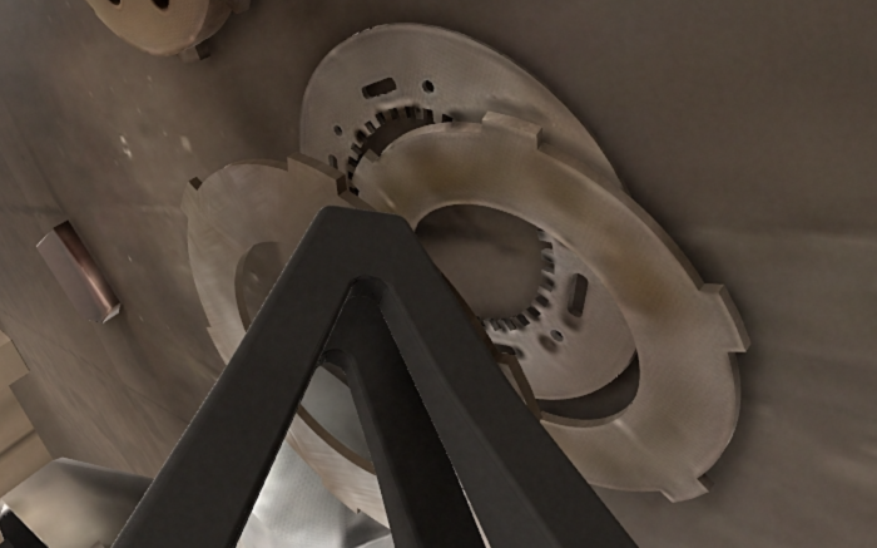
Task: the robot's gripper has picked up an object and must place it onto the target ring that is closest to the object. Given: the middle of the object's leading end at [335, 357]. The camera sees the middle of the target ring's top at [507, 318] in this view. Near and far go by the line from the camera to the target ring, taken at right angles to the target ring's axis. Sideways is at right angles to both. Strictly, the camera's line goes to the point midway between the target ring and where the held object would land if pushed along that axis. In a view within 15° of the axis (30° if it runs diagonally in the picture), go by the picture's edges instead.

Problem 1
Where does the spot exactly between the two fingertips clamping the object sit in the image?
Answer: [348, 246]
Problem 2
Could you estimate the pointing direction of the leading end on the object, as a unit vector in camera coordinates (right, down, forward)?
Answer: [0.66, -0.42, 0.63]
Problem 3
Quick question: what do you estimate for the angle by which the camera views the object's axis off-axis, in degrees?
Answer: 63°
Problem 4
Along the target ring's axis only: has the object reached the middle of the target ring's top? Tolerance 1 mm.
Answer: no
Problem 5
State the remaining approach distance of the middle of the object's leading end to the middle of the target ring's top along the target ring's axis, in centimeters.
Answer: 3.48 cm
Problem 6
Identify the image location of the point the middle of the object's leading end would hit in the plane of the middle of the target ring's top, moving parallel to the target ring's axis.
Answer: [433, 270]
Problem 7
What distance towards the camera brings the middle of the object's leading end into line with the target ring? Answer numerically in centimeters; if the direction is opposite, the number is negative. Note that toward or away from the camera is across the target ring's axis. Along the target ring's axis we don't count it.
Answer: 0.86
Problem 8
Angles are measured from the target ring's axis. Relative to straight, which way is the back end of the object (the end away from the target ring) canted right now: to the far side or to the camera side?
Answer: Camera side
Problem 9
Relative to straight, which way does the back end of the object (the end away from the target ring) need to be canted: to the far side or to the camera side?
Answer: Far side
